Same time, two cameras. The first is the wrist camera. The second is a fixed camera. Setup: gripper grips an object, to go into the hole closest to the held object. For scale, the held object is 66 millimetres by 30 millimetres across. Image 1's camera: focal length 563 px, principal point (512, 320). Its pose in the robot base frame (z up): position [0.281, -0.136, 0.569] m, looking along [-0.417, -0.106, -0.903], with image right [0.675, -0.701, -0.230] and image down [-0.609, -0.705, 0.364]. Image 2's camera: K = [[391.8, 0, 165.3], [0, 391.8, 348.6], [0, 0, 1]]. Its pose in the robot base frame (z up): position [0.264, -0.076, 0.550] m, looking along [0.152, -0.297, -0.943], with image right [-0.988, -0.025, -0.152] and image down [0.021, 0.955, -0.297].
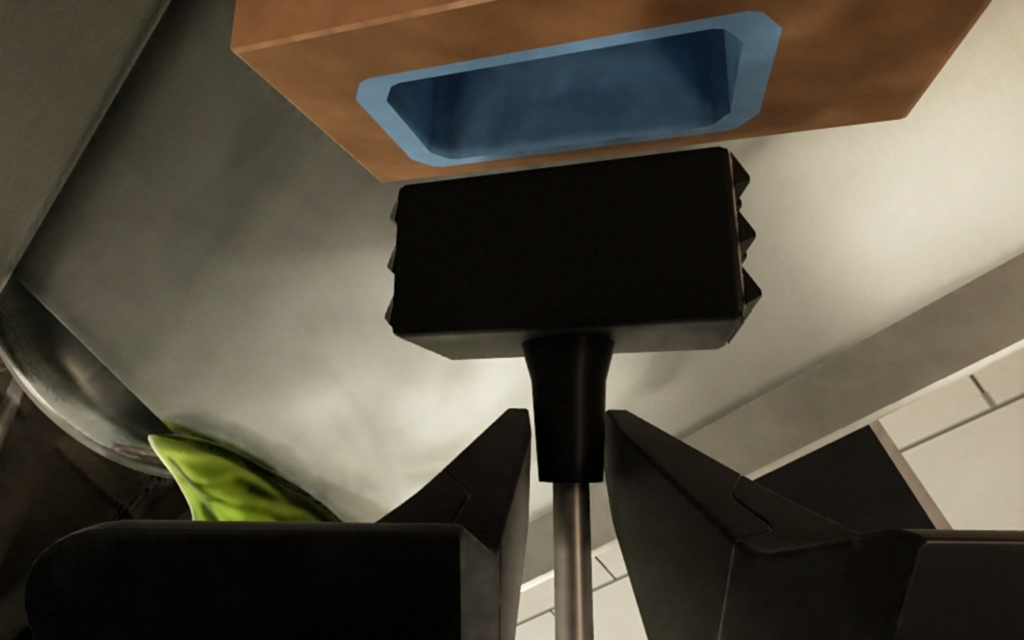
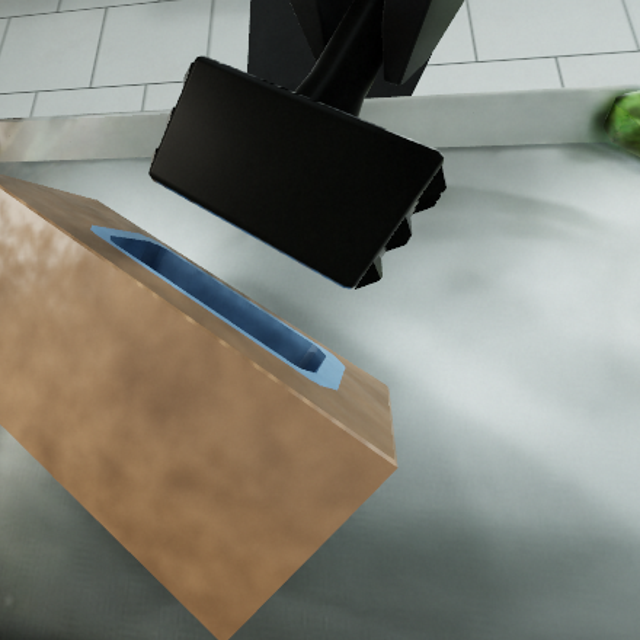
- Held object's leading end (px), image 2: (254, 233)
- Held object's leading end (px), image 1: (564, 197)
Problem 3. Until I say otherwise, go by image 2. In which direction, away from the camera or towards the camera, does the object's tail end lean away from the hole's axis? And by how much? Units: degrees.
Towards, 1°
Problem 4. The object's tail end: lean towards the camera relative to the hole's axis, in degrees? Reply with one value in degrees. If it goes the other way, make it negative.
1
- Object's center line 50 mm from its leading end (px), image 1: (570, 452)
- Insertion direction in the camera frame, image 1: [0.01, -0.98, 0.20]
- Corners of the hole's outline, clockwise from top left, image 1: (374, 87), (746, 22), (728, 124), (438, 161)
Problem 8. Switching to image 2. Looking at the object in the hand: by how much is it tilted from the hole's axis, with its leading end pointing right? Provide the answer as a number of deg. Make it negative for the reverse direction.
1
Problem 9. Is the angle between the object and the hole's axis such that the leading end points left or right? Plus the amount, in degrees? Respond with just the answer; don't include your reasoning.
Right, 1°
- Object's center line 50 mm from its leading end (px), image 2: (372, 23)
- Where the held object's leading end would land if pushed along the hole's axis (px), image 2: (219, 294)
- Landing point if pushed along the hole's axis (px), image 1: (563, 111)
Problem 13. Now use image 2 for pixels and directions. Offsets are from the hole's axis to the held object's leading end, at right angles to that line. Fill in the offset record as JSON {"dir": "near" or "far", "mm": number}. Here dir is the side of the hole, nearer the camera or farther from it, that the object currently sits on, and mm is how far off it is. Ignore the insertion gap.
{"dir": "far", "mm": 1.8}
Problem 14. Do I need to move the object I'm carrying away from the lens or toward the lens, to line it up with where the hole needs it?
I need to move it toward the lens.
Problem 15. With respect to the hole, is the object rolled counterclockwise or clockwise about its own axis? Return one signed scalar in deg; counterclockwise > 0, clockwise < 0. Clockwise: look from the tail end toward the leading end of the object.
-1
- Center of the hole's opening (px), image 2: (217, 295)
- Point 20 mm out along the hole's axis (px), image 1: (561, 197)
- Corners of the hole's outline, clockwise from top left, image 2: (100, 234), (155, 242), (328, 353), (313, 377)
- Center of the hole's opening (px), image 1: (560, 106)
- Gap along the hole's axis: 19.3 mm
